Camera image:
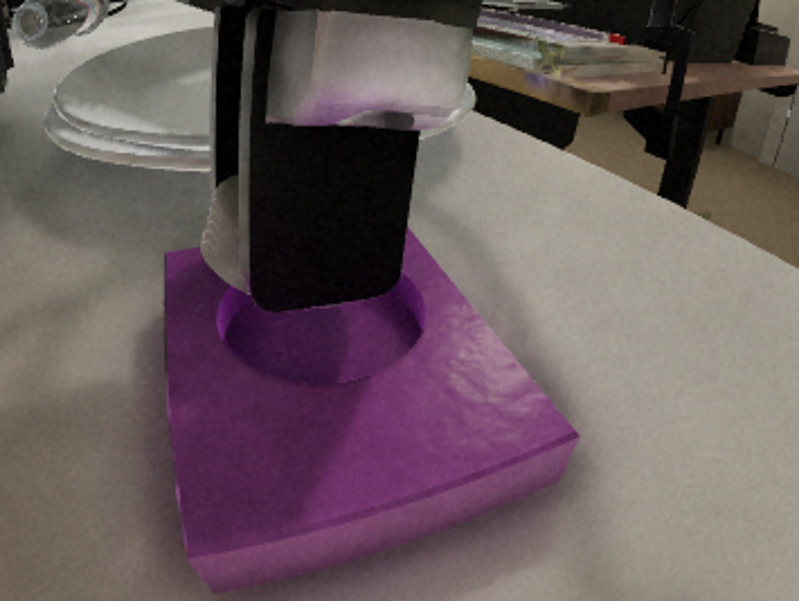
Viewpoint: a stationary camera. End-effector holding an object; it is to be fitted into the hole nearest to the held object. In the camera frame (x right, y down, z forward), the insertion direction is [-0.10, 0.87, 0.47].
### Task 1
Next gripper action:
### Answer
Swing the object's upper end 16.5° left and 5.0° toward the camera, pivoting on its leading end. Move the object 5.4 mm right and 7.4 mm toward the camera. Then guide it straight in.
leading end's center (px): (284, 259)
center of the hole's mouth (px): (320, 306)
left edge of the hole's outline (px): (217, 312)
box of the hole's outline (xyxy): [217, 250, 425, 384]
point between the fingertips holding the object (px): (290, 244)
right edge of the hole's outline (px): (423, 298)
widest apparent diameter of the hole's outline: 208 px
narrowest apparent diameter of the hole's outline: 133 px
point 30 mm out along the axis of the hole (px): (316, 126)
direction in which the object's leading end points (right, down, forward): [-0.34, 0.89, 0.30]
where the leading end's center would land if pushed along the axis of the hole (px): (286, 281)
